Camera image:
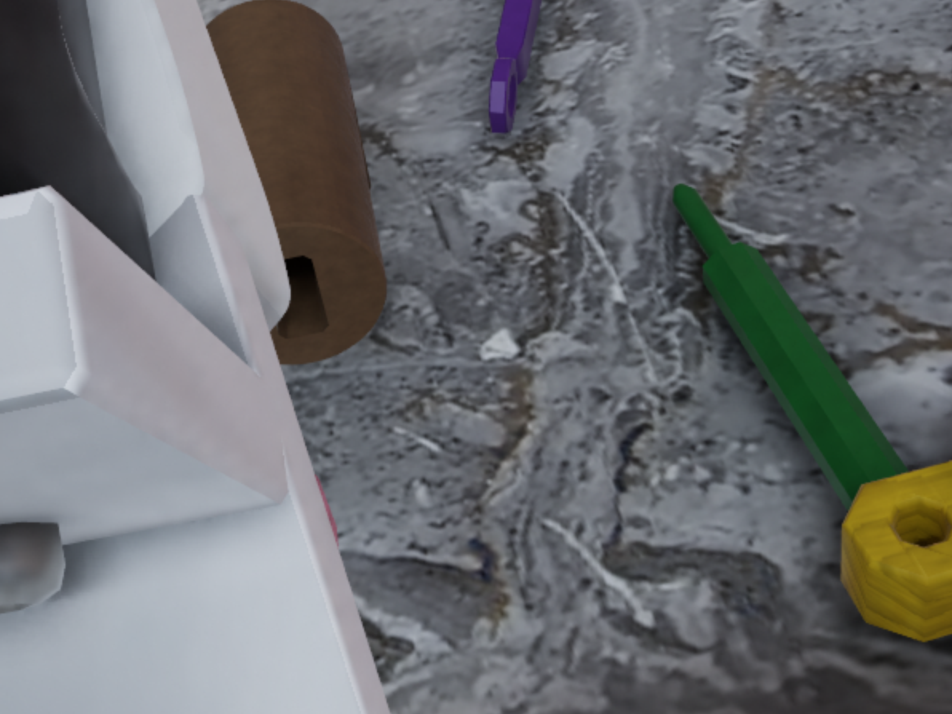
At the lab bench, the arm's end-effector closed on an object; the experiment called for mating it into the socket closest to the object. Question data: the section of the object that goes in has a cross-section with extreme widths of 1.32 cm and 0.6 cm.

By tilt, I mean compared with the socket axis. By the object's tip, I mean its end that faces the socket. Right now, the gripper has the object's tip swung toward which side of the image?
Right
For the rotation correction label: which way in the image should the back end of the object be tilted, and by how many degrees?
Right, 2°
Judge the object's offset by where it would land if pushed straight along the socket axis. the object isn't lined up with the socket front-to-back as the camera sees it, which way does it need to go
forward, toward the camera
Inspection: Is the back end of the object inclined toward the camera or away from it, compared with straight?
The back end is inclined 12° toward the camera.
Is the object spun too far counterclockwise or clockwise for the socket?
Counterclockwise
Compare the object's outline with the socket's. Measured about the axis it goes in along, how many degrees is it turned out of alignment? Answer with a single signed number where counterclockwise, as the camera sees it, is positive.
+5 degrees
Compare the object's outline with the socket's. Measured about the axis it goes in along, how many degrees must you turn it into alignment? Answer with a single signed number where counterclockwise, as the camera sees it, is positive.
-5 degrees
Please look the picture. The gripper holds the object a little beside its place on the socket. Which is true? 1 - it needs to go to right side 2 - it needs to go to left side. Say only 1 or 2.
1
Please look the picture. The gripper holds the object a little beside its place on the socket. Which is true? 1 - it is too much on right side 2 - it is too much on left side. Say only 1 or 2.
2
